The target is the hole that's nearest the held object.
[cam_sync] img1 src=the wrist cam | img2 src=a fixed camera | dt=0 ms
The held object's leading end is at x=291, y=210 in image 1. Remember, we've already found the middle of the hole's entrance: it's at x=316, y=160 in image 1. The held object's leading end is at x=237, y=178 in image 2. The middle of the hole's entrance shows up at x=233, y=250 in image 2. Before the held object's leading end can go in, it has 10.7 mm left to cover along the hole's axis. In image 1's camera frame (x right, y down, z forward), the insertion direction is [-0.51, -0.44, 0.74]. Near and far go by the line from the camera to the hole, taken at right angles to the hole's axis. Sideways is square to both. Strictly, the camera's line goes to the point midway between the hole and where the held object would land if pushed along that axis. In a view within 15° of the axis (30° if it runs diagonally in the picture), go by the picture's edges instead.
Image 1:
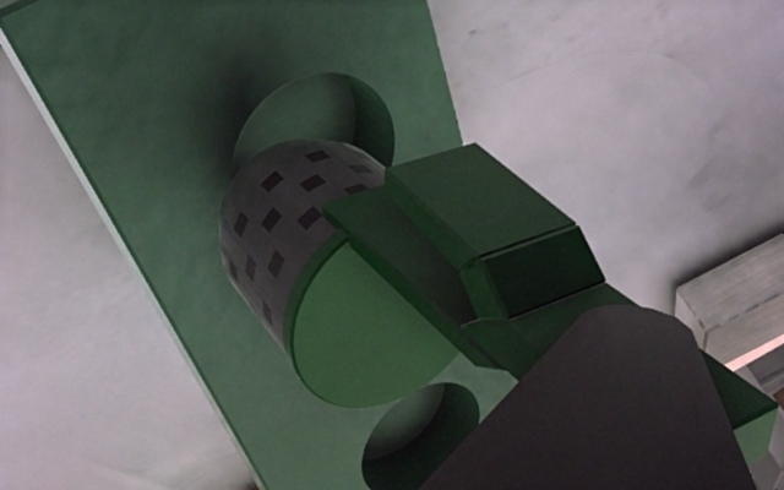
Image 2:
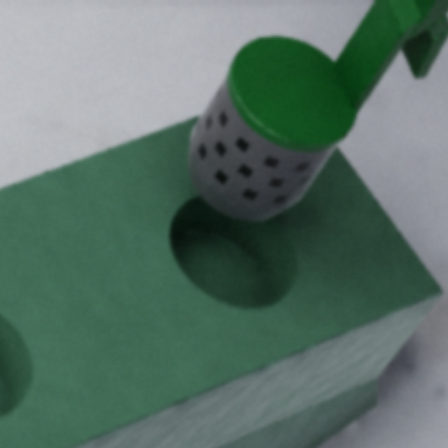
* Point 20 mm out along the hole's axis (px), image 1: x=386, y=217
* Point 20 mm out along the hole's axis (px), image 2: x=276, y=189
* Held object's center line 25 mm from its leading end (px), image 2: x=289, y=97
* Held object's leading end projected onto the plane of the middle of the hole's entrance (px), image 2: x=215, y=210
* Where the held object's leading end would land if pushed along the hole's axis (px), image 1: x=258, y=179

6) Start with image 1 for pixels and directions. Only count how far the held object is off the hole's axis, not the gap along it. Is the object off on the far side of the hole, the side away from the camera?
No

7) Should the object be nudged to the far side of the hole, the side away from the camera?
Yes

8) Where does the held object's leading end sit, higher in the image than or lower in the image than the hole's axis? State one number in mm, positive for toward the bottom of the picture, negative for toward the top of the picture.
7

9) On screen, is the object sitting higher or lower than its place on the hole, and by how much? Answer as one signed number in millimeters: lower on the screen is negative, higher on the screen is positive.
-7 mm

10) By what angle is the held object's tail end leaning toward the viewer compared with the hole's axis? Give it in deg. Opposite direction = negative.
0

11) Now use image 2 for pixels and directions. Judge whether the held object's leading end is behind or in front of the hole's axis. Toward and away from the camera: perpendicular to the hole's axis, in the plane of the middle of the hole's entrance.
Behind

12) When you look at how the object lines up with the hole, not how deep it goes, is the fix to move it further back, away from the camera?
No
